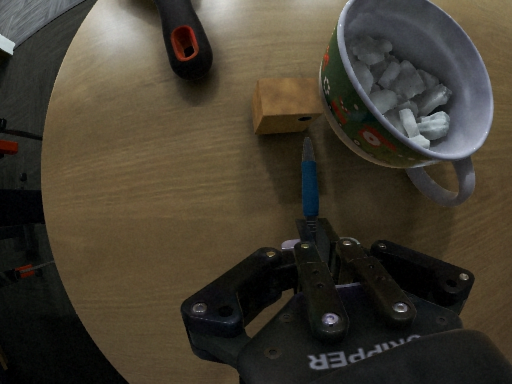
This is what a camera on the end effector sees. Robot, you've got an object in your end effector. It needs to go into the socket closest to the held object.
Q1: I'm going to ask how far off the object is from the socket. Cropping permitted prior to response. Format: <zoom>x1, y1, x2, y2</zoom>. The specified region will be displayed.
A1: <zoom>250, 90, 350, 190</zoom>
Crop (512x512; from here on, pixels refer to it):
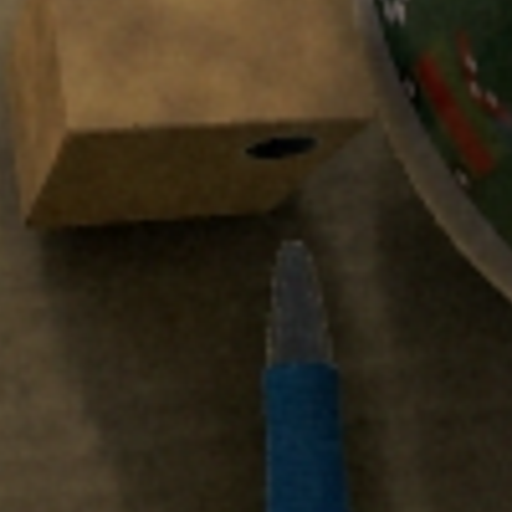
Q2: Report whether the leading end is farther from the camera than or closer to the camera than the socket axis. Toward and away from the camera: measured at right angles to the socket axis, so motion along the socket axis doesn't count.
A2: farther
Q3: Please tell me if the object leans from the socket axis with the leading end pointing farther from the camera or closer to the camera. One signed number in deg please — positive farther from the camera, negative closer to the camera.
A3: 2
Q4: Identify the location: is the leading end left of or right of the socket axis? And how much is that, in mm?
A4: left, 0.7 mm
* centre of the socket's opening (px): (282, 147)
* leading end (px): (293, 245)
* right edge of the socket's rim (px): (318, 142)
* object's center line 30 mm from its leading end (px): (303, 465)
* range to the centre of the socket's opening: 17.0 cm
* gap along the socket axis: 11.7 mm
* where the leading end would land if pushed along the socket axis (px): (279, 163)
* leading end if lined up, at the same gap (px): (296, 232)
